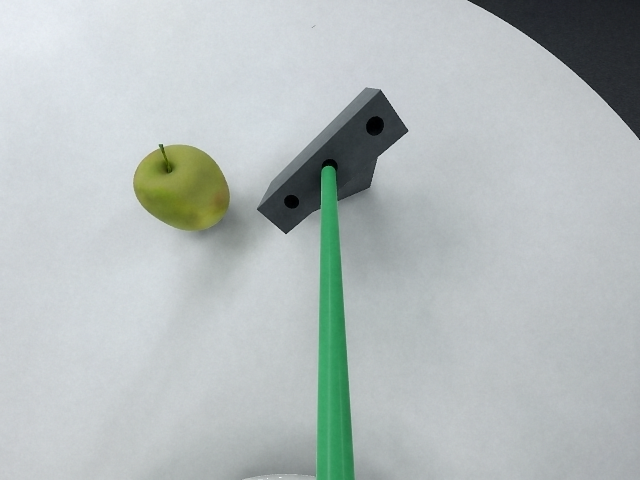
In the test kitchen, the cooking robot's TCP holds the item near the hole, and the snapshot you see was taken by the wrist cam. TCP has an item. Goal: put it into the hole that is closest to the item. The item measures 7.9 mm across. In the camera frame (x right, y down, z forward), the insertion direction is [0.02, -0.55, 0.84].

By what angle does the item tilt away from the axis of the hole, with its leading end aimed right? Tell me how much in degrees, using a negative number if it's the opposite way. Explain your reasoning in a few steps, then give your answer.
Leading end at (328, 172)
50 mm back along its center line: (329, 233)
If it were straight, that would be at (330, 212)
The difference has a component of 1.3 px left
At about 2.51 px/mm, that's 1.3 / 2.51 = 0.5 mm
Its rear end leans asin(0.5 / 50) = 1° that way, so its leading end points right
=> 1

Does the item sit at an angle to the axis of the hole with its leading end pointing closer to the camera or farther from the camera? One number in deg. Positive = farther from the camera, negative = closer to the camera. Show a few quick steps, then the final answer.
If it were straight, the item would be seen about 18° from end-on
It's seen about 29° from end-on
Its rear end leans 29 - 18 = 11° farther from the camera, so its leading end points closer to the camera
=> -11
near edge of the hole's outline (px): (329, 159)
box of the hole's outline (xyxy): [321, 158, 337, 175]
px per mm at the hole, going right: 1.7
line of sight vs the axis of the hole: 16 degrees
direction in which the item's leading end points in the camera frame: [0.01, -0.70, 0.71]
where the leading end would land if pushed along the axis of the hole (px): (328, 168)
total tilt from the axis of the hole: 12 degrees
